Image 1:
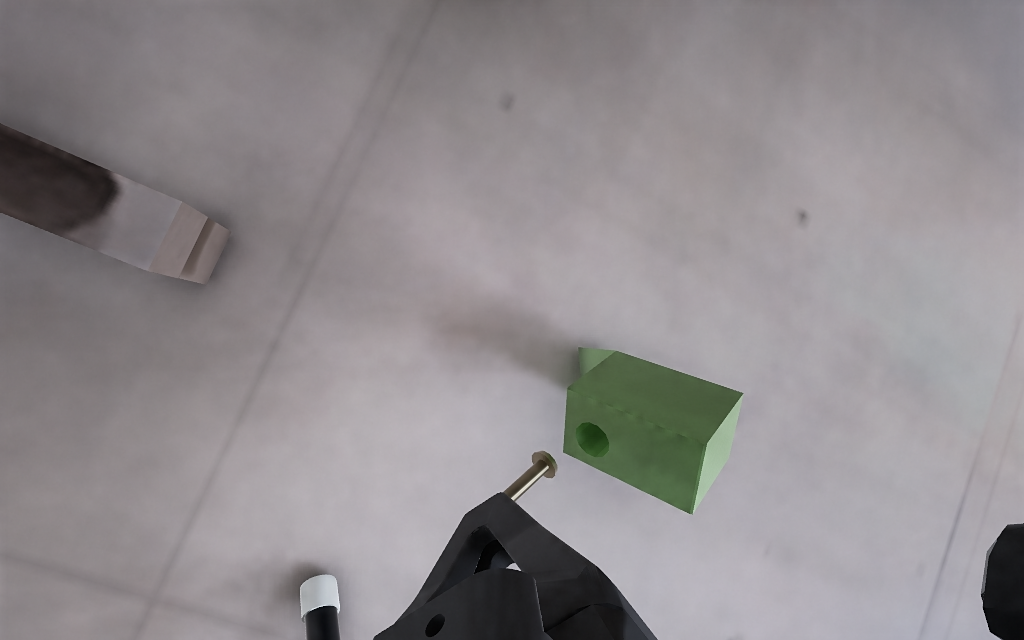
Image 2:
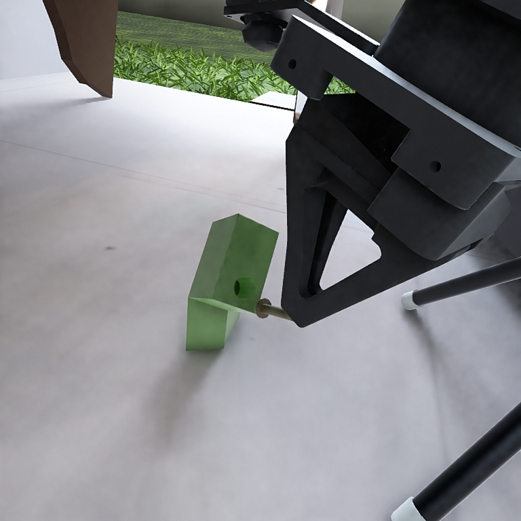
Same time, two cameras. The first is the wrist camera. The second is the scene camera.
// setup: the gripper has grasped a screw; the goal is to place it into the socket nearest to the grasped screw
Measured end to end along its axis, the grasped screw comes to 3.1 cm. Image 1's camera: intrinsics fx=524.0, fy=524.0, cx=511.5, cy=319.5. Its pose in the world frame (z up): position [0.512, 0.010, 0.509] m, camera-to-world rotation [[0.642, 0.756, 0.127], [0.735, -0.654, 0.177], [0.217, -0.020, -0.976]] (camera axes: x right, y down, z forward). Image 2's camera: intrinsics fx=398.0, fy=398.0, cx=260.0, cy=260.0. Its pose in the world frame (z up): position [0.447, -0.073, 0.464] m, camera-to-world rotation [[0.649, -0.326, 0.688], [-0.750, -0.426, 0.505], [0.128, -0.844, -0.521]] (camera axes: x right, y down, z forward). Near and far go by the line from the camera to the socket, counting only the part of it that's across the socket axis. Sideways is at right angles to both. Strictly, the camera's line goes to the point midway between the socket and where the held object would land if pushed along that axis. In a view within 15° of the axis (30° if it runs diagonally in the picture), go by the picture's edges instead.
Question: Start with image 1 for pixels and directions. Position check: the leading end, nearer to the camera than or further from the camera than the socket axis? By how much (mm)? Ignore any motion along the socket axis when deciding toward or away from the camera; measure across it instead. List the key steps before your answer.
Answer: Image 1: leading end at (548, 460), socket at (592, 439)
Image 2: leading end at (260, 307), socket at (244, 287)
Let g be the gap along the axis, d the offset away from image 1's camera, and s the offset downward in image 1
s ≈ -4.7 mm
In image 1 it looks 15.4 mm out along the axis: 0.7 g + 0.71 d + 0.01 s = 15.4
In image 2 it looks 9.9 mm across the axis (down is positive): 0.77 d - 0.64 s = 9.9
Solving: g = 13.0 mm, d = 9.0 mm
So: 9.0 mm further
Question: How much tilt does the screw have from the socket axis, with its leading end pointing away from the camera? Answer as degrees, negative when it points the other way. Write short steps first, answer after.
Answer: If it were straight, the screw would be seen about 49° from end-on
It's seen about 57° from end-on
Its back end leans 57 - 49 = 8° further from the camera, so its leading end points nearer to the camera
So: -8
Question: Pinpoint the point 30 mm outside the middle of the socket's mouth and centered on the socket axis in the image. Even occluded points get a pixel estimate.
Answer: (541, 487)
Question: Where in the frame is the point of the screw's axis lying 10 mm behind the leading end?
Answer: (529, 477)
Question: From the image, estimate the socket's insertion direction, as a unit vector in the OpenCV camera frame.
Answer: [0.62, -0.32, 0.72]
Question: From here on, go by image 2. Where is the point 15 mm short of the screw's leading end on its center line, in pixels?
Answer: (278, 312)
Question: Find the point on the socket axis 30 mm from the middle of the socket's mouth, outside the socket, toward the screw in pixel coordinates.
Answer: (274, 288)
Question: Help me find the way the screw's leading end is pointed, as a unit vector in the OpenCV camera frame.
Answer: [-0.58, -0.05, 0.81]
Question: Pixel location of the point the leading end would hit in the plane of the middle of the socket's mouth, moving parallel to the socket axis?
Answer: (248, 306)
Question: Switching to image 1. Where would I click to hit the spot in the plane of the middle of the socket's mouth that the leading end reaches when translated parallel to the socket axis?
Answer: (569, 441)
